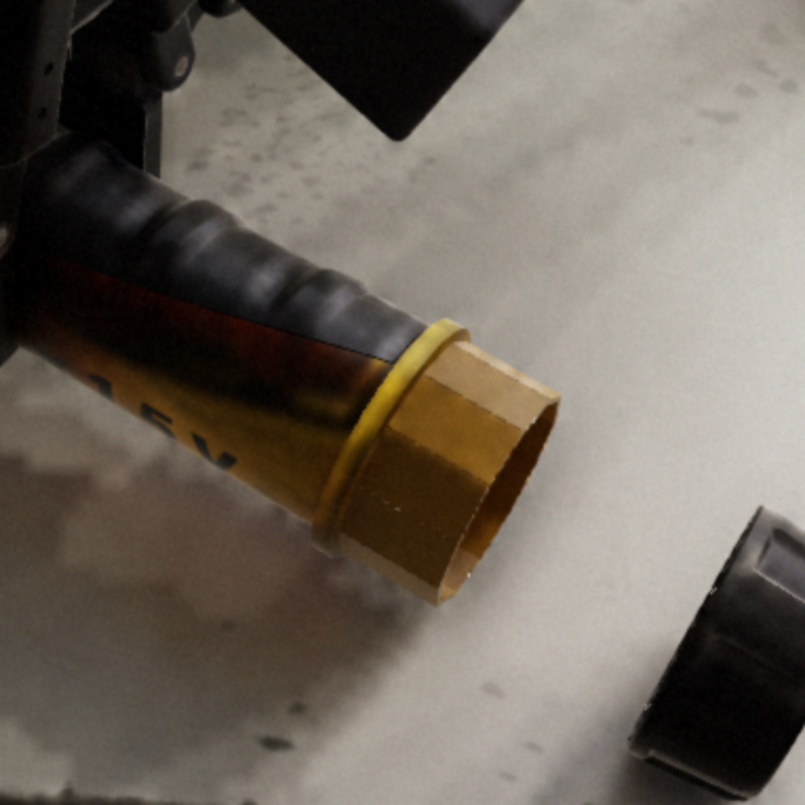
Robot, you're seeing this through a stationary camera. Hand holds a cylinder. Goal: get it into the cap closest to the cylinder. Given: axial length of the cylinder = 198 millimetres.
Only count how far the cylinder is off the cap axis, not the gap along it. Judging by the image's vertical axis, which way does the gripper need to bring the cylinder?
Down
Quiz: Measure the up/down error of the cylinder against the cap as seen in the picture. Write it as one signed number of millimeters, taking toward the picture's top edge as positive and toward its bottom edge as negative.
+2 mm
